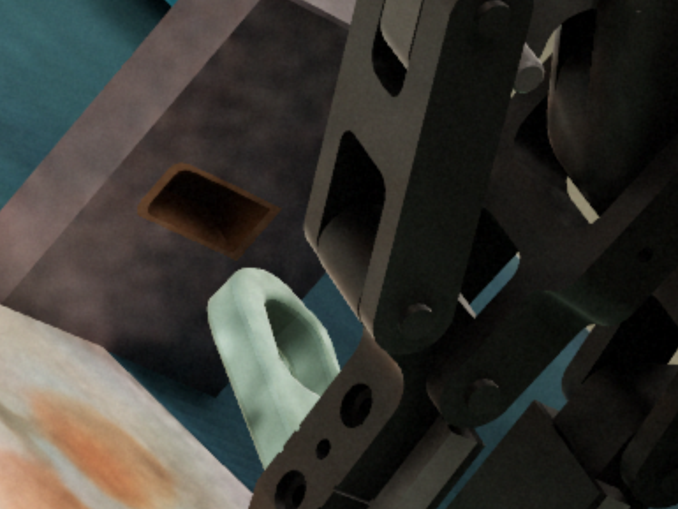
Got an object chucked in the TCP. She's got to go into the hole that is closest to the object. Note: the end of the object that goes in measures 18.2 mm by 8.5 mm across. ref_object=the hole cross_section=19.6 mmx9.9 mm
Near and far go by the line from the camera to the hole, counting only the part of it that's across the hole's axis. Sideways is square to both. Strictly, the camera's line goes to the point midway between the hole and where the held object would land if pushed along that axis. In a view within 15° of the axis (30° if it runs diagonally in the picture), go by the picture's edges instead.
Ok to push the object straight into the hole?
No. Swing the object's tail end 3° right and 3° closer to the camera, pivoting on its leading end. Then push it straight in.
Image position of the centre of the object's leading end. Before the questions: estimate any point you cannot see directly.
[246, 283]
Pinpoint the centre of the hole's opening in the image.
[207, 210]
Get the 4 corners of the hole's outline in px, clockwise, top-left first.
[182, 166], [271, 208], [232, 253], [142, 211]
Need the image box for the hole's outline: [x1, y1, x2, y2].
[142, 166, 271, 253]
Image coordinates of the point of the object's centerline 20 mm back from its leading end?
[286, 375]
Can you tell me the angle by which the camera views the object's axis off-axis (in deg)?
48°
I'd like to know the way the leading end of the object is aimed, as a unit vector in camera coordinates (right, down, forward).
[-0.29, -0.64, 0.71]
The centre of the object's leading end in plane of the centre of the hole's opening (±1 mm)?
no
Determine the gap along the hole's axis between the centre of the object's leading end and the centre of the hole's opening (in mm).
18 mm
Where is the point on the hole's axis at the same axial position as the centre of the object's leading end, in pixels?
[246, 281]
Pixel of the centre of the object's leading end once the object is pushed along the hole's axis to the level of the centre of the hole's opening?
[207, 212]
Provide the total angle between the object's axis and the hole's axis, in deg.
4°
